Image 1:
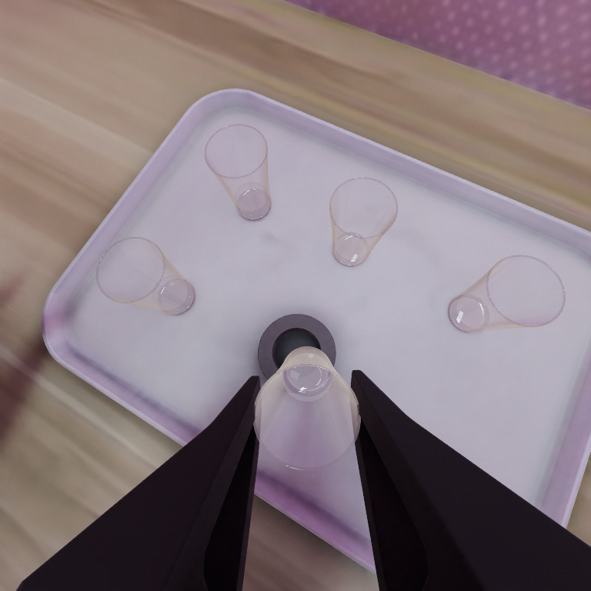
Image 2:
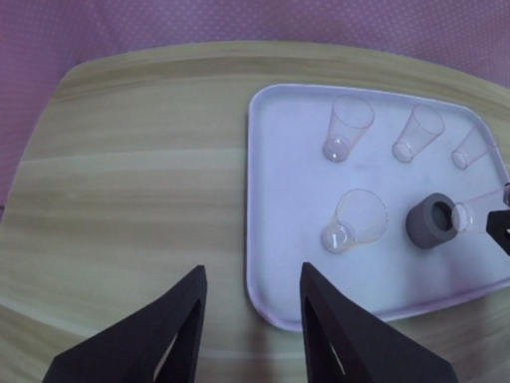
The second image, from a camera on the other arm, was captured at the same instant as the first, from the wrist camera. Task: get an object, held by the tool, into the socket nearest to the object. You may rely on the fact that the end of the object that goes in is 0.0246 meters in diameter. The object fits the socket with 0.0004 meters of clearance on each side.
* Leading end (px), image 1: (307, 370)
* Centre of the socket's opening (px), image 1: (296, 352)
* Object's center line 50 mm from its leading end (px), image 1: (305, 411)
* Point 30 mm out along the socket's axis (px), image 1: (293, 346)
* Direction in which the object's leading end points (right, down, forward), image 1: [0.05, -0.03, 1.00]
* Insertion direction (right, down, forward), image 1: [0.05, 0.25, 0.97]
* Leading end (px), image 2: (459, 217)
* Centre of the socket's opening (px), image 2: (443, 215)
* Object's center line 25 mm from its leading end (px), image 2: (484, 214)
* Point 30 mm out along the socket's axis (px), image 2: (466, 201)
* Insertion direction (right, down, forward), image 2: [0.01, 0.41, 0.91]
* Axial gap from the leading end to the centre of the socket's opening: 9 mm
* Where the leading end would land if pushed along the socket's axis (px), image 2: (452, 221)
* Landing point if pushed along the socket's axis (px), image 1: (307, 370)
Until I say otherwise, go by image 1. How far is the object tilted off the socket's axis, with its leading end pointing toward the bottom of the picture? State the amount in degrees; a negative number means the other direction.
-16
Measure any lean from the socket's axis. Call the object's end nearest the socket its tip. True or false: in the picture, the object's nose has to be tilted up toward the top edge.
False
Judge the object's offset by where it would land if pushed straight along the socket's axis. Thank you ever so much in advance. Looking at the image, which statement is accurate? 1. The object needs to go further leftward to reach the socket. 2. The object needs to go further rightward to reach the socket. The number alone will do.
1
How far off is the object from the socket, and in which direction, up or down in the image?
9 mm down
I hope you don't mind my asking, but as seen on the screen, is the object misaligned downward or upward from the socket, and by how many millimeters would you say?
Downward, 9 mm
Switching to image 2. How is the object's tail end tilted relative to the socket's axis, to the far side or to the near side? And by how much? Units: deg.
Far side, 4 deg
